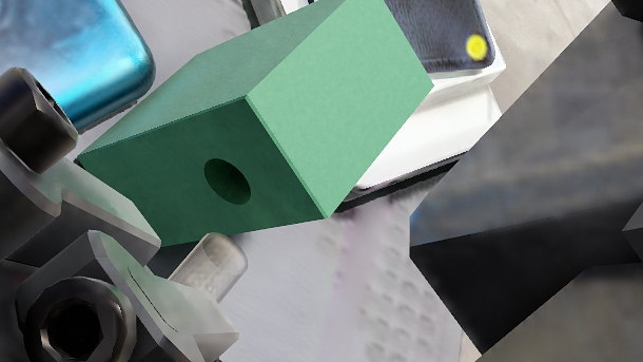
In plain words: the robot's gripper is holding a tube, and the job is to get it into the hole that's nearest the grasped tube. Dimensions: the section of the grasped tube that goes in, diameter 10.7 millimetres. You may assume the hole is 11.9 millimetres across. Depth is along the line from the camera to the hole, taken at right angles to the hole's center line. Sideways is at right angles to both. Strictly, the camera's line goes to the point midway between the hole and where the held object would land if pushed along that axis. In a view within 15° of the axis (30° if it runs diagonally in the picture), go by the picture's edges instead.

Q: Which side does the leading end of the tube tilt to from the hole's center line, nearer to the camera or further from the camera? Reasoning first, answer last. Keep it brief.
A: Leading end at [225, 253]
10 mm back along its center line: [196, 287]
If it were straight, that would be at [195, 287]
The difference has a component of 1.6 px nearer to the camera
At about 2.5 px/mm, that's 1.6 / 2.5 = 0.6 mm
Its back end leans asin(0.6 / 10) = 3° that way, so its leading end points further from the camera
Final answer: Further
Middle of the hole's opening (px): [227, 181]
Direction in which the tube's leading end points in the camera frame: [0.51, -0.53, 0.67]
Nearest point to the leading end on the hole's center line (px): [188, 221]
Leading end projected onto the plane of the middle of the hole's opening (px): [262, 212]
